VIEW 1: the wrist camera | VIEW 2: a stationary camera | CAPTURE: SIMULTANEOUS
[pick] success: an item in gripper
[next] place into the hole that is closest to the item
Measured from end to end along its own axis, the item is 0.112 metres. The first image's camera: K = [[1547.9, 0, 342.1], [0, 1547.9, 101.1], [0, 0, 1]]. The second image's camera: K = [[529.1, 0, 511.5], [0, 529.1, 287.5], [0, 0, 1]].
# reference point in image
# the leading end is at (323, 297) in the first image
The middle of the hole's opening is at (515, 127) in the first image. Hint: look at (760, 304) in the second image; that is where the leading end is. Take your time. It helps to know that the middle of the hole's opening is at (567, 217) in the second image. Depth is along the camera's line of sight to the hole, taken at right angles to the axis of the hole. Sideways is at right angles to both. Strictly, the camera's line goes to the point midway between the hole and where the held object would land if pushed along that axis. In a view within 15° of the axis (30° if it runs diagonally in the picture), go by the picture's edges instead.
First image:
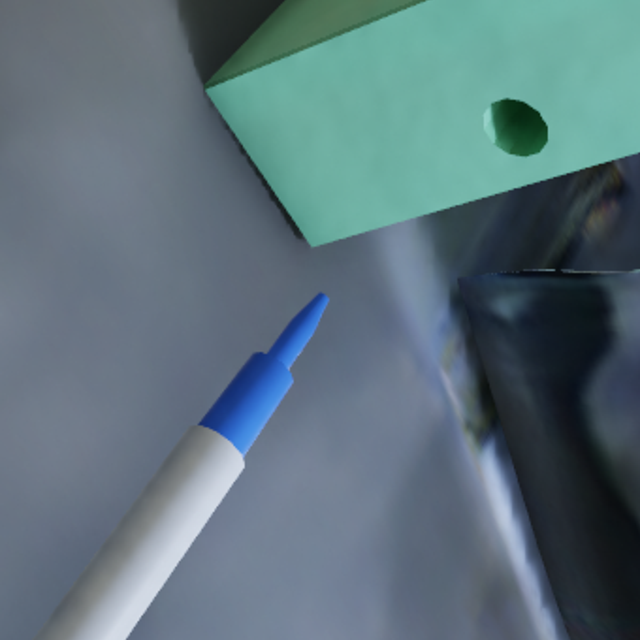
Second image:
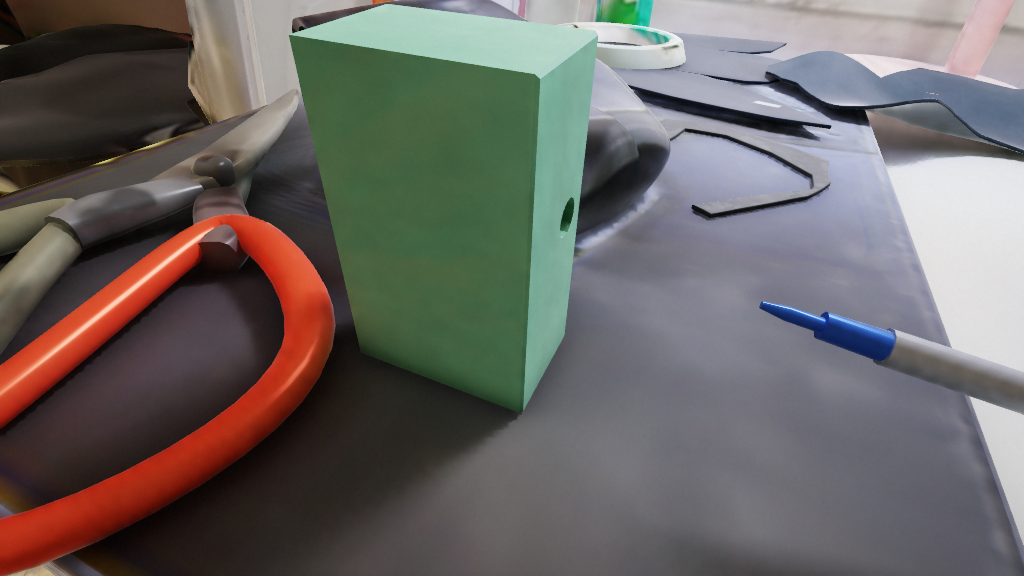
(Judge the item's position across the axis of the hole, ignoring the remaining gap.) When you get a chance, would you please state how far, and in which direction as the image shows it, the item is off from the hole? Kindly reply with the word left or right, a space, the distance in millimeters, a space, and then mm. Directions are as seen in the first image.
left 6.2 mm
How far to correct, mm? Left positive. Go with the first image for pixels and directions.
-6.2 mm
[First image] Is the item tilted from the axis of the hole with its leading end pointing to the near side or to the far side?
near side
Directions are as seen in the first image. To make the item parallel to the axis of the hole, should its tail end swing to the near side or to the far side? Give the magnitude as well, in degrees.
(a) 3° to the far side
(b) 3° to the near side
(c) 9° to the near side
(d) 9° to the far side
c
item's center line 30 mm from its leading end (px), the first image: (131, 566)
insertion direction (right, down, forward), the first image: [0.43, -0.53, 0.73]
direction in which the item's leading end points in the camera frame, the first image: [0.49, -0.62, 0.62]
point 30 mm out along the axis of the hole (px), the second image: (746, 261)
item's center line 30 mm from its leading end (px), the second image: (971, 375)
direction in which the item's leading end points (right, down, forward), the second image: [-0.93, -0.33, 0.17]
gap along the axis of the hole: 33.6 mm
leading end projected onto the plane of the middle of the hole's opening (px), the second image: (555, 249)
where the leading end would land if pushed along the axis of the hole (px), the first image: (463, 99)
